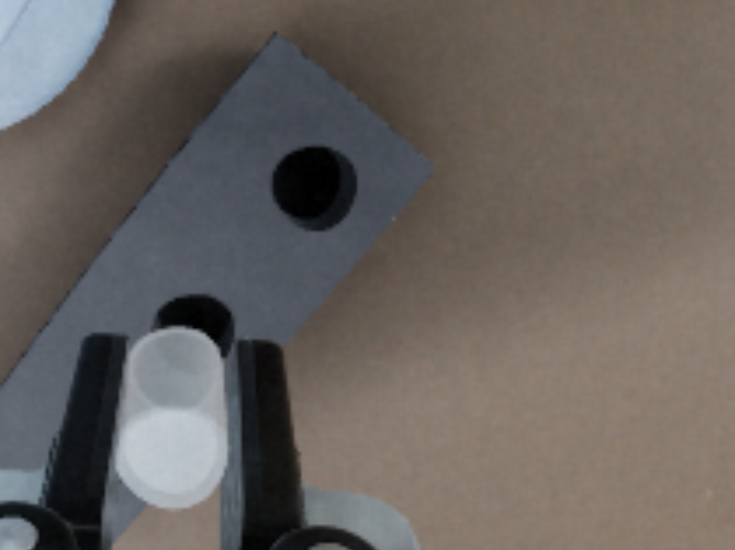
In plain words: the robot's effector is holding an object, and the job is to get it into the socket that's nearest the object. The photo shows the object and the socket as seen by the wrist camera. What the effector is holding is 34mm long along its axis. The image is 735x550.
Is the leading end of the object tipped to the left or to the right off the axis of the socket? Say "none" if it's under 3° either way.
none
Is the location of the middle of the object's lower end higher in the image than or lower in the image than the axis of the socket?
Higher
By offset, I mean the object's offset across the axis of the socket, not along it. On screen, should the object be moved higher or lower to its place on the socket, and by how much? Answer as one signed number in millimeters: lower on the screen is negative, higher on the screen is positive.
-4 mm
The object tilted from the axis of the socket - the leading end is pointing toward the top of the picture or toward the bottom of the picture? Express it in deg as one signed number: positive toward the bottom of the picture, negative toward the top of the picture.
0
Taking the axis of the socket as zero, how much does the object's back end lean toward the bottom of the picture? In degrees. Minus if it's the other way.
0
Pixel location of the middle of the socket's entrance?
(193, 334)
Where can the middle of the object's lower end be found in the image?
(175, 372)
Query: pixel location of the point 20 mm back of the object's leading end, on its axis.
(173, 416)
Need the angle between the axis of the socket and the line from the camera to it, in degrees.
15
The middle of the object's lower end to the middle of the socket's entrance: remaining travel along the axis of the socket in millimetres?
Hard to tell at this size: about 30 to 48 mm. A closer look would help.
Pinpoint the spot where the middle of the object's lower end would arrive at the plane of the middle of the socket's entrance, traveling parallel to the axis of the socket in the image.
(182, 315)
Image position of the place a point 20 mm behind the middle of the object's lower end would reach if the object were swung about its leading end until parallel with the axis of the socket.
(169, 415)
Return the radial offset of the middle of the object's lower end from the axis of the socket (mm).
5
